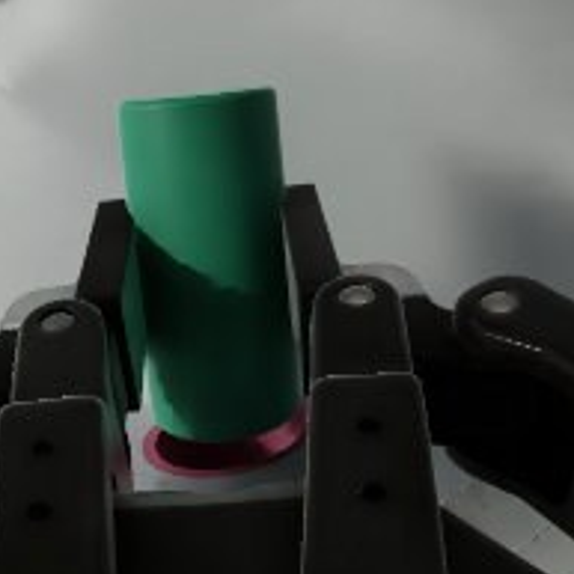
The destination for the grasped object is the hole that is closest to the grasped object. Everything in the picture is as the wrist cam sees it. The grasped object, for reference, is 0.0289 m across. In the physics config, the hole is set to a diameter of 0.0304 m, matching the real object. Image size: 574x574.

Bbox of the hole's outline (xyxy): [155, 394, 308, 470]
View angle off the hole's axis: 63°
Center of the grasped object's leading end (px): [226, 410]
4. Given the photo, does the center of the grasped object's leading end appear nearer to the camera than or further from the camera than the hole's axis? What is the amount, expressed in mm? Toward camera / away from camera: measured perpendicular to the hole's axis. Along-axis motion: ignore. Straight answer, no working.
0.1 mm further
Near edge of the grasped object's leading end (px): [234, 443]
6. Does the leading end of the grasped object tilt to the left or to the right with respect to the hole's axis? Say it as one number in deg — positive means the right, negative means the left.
-6
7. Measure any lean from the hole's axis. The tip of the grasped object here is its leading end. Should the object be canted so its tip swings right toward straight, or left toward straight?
Right
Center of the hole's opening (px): [231, 429]
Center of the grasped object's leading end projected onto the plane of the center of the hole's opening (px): [231, 429]
